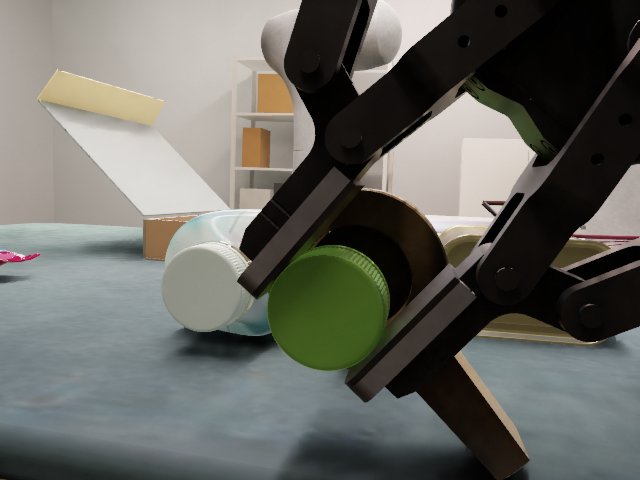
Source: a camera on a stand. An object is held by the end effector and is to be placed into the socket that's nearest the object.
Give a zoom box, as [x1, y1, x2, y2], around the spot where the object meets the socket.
[180, 170, 470, 460]
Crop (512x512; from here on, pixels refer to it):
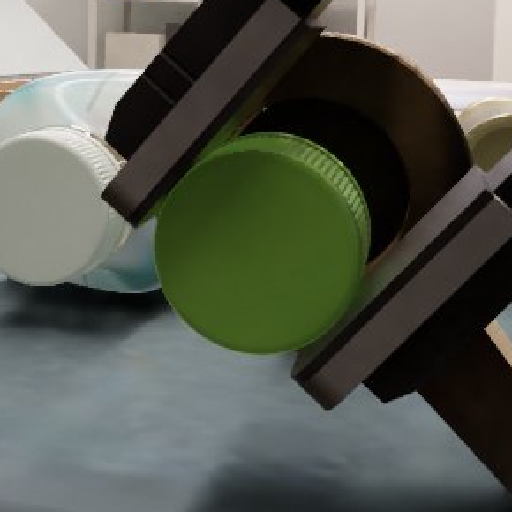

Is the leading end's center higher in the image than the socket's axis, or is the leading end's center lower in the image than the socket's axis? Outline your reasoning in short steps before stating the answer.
Leading end at (271, 230), socket at (310, 195)
Gap along the axis ≈ 5.6 mm
Pushed straight in, it lands at (276, 223)
Its miss has a component of 28.6 px toward the bottom of the picture
Scale that way ≈ 6.25 px/mm
Offset = 28.6 / 6.25 = 4.6 mm
So: lower

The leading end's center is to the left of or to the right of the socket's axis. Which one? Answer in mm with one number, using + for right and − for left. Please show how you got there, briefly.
Leading end at (271, 230), socket at (310, 195)
Gap along the axis ≈ 5.6 mm
Pushed straight in, it lands at (276, 223)
Its miss has a component of 32.9 px left
Scale that way ≈ 6.28 px/mm
Offset = 32.9 / 6.28 = 5.2 mm
So: -5.2
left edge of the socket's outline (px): (213, 192)
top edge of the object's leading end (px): (271, 132)
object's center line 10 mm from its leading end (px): (261, 244)
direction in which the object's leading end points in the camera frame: [0.17, -0.10, 0.98]
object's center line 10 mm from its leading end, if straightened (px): (261, 243)
